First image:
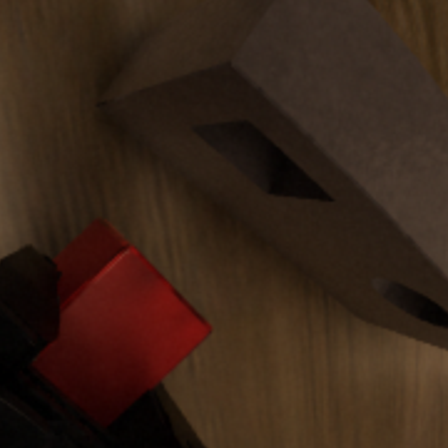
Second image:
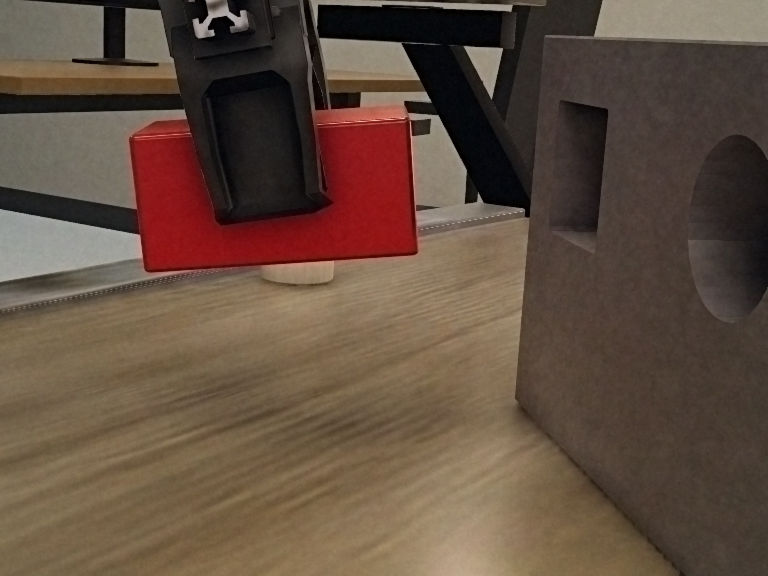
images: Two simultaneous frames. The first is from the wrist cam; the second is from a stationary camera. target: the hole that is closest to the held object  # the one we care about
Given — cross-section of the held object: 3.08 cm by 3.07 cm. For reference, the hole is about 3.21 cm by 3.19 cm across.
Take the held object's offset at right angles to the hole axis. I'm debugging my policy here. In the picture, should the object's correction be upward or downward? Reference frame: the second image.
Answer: Upward
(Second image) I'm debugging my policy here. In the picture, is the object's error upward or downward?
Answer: Downward
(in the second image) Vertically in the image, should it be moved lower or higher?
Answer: Higher
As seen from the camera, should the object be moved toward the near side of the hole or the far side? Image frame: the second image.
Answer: near
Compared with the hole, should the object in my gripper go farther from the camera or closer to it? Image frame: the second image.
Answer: It should go closer to the camera.
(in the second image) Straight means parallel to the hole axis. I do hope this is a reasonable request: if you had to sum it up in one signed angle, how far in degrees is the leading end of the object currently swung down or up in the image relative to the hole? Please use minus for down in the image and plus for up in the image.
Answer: +6°
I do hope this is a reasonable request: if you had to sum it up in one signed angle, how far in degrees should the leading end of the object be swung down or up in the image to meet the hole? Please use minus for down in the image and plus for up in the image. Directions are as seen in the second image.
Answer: -6°
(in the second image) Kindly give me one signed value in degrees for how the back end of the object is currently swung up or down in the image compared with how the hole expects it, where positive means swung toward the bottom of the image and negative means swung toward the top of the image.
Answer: +6°
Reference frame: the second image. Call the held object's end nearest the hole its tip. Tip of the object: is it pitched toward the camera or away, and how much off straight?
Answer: Toward, 11°
